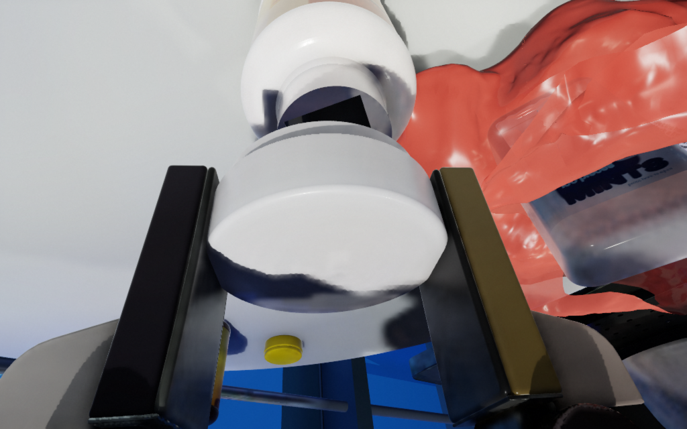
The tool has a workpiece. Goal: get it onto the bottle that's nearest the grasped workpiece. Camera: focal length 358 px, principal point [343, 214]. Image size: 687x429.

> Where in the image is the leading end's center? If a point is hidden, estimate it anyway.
[324, 197]

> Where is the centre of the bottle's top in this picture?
[334, 141]

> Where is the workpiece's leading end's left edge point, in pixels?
[231, 205]

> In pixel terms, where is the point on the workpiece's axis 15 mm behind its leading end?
[329, 265]

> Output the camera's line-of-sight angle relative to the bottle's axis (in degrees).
34°

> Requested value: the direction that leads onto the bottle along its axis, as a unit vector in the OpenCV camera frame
[-0.08, -0.71, 0.70]

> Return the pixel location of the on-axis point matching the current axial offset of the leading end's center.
[345, 227]

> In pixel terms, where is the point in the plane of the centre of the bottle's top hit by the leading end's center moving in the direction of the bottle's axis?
[318, 111]

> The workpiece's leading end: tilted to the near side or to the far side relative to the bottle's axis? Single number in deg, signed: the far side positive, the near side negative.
-7

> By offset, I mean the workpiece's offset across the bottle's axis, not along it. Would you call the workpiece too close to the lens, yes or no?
Yes
